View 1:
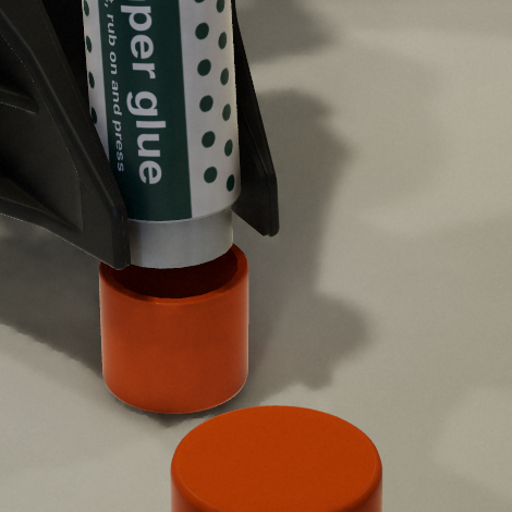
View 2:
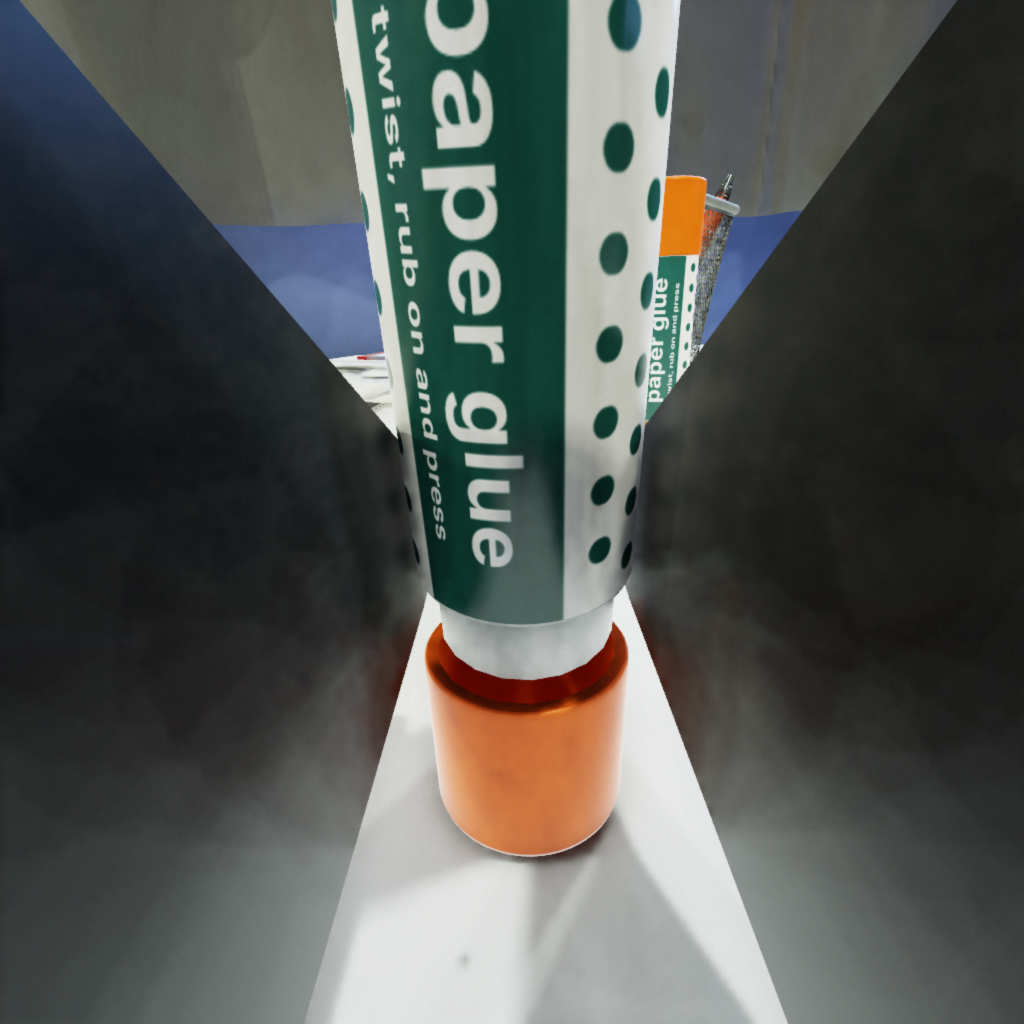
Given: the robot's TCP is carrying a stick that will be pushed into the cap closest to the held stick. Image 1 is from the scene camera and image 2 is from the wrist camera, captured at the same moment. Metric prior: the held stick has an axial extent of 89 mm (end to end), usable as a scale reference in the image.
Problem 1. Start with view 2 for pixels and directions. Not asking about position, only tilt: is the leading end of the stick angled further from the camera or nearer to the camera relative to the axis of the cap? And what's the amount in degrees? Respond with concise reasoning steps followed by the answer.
If it were straight, the stick would be seen about 57° from end-on
It's seen about 49° from end-on
Its top leans 57 - 49 = 8° nearer to the camera, so its leading end points further from the camera
Answer: further, 8°
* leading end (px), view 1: (171, 243)
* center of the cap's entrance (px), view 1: (173, 264)
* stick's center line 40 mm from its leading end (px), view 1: (159, 46)
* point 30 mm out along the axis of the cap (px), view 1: (171, 127)
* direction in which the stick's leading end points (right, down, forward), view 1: [0.06, 0.91, 0.40]
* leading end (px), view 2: (526, 615)
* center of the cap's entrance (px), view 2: (525, 642)
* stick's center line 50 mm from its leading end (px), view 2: (512, 204)
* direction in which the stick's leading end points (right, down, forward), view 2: [0.04, 0.86, 0.50]
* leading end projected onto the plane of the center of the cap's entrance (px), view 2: (527, 643)
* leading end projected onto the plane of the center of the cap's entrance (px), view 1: (172, 264)

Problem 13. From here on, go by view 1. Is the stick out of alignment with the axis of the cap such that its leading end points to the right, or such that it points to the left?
right

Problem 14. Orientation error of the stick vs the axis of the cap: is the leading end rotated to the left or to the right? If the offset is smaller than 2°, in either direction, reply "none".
right
